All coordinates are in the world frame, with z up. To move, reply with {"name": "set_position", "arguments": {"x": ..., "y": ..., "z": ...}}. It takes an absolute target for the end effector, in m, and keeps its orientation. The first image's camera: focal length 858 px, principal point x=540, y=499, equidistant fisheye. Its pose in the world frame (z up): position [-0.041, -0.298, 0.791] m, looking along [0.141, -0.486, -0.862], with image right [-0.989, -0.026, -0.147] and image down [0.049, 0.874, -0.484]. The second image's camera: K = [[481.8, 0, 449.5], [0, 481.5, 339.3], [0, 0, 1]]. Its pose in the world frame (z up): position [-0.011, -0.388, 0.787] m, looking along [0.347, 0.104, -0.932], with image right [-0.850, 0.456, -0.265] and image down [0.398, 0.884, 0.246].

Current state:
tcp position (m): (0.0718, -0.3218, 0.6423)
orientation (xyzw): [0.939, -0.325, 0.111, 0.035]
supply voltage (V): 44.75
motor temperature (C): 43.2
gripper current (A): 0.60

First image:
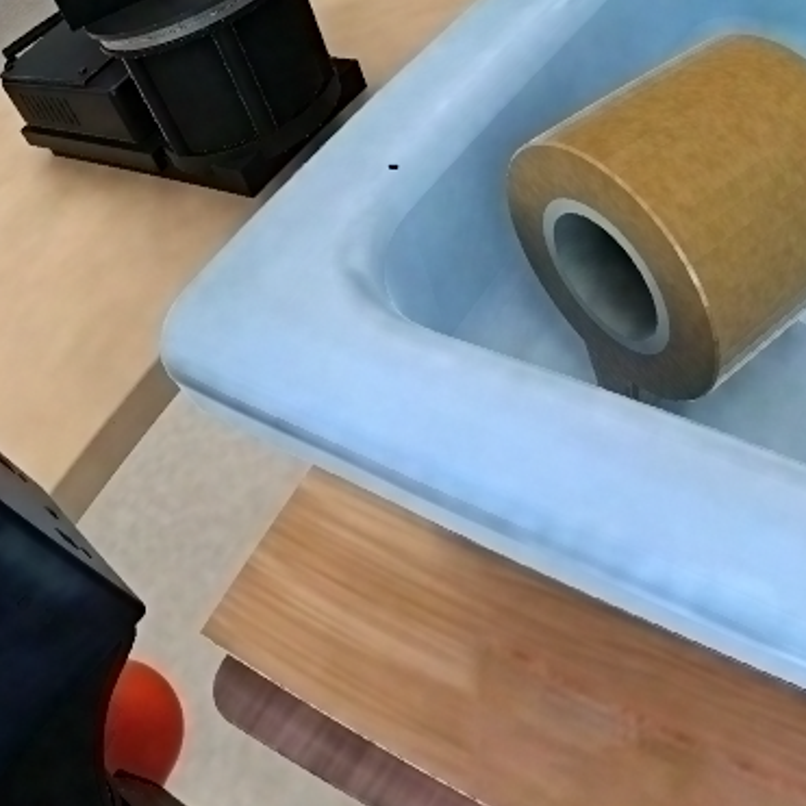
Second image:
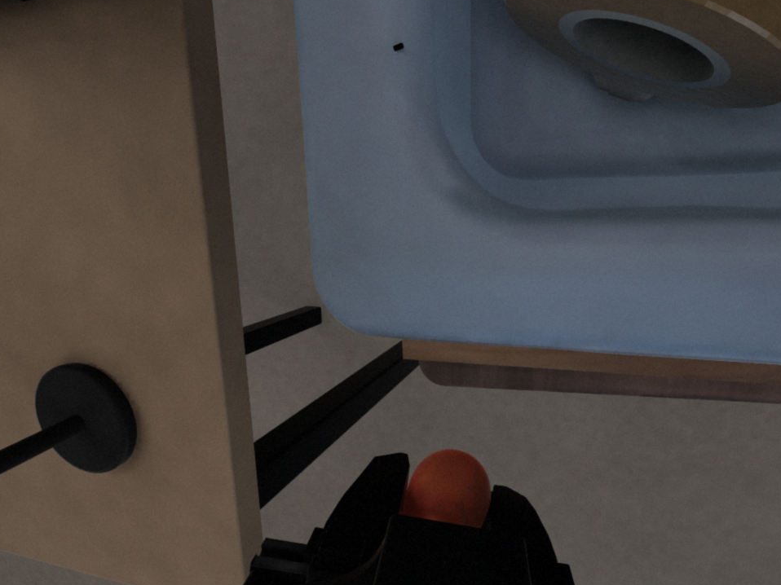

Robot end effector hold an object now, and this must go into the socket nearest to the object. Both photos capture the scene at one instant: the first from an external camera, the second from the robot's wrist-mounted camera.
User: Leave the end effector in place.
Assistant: {"name": "set_position", "arguments": {"x": 0.0718, "y": -0.3218, "z": 0.6423}}
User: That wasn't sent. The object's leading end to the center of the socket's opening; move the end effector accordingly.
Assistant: {"name": "set_position", "arguments": {"x": -0.0139, "y": -0.3954, "z": 0.6545}}
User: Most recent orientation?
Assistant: [0.939, -0.325, 0.111, 0.035]
